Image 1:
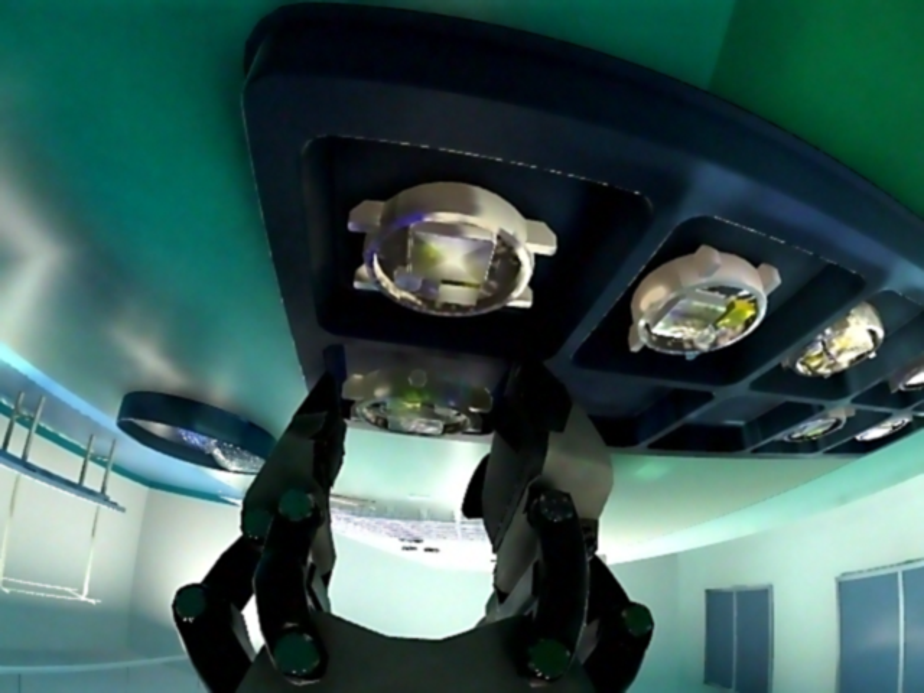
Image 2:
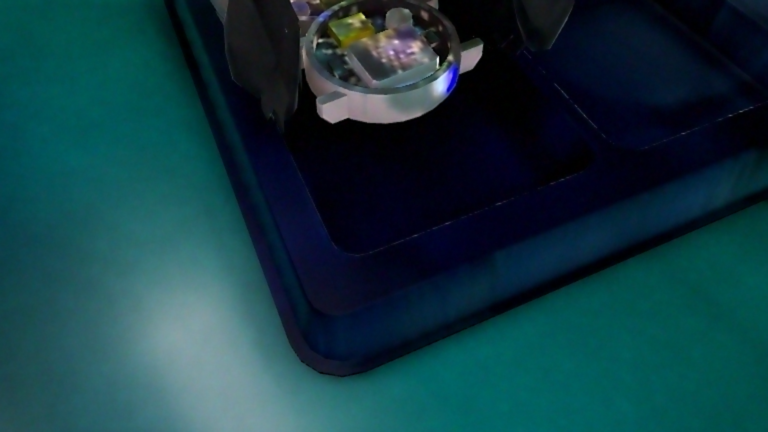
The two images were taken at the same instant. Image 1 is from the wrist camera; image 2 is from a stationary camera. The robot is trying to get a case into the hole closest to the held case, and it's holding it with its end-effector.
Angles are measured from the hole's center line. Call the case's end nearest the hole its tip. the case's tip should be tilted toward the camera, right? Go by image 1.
no
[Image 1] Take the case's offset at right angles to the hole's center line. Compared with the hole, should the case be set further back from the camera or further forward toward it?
Further back
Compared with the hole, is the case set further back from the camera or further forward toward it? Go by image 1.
Further forward
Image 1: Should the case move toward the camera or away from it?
away
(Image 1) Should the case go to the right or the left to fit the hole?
It should go to the right.
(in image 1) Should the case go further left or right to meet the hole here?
right
